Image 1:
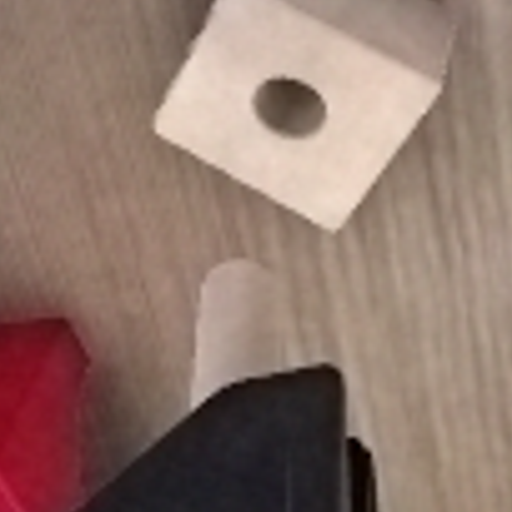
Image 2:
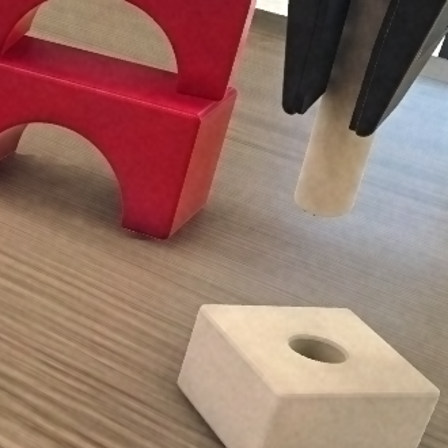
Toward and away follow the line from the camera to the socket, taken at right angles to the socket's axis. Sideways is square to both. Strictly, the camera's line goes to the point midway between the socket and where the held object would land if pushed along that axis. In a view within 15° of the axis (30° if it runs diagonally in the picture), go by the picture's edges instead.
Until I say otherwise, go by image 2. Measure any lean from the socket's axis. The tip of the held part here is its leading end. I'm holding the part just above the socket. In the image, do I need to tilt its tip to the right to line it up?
No
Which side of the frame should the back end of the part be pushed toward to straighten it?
Right
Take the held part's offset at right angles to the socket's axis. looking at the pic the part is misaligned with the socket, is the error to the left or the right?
to the left
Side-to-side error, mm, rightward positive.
-6.8 mm
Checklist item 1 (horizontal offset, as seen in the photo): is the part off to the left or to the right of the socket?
Left
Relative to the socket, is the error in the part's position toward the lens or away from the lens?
Away from the lens
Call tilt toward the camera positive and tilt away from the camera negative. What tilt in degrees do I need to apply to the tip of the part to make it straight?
+15°
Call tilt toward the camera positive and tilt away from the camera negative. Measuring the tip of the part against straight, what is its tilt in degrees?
-15°
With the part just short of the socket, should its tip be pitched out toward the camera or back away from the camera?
Out toward the camera
